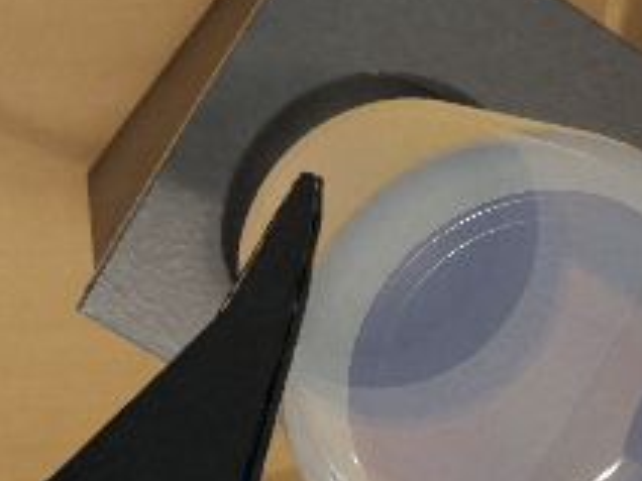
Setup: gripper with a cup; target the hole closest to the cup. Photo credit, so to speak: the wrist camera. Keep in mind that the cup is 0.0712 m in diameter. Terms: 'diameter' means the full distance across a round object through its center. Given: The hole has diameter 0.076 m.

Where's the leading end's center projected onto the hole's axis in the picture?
[410, 252]
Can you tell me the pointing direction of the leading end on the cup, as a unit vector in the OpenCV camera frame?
[-0.18, 0.06, 0.98]
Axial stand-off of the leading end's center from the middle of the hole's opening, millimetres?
Hard to tell when looking along the axis: about 9 to 32 mm. A side view would settle it.
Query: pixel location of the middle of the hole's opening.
[385, 233]
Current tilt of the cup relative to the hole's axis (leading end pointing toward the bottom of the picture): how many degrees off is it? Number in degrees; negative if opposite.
0
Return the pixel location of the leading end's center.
[410, 269]
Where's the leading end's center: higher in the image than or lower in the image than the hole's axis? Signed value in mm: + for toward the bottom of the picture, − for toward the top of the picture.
+3
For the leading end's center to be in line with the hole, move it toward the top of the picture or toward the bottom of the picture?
up
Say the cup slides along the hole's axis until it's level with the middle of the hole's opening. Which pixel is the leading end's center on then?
[385, 248]
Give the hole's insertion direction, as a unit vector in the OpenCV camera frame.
[-0.19, 0.06, 0.98]
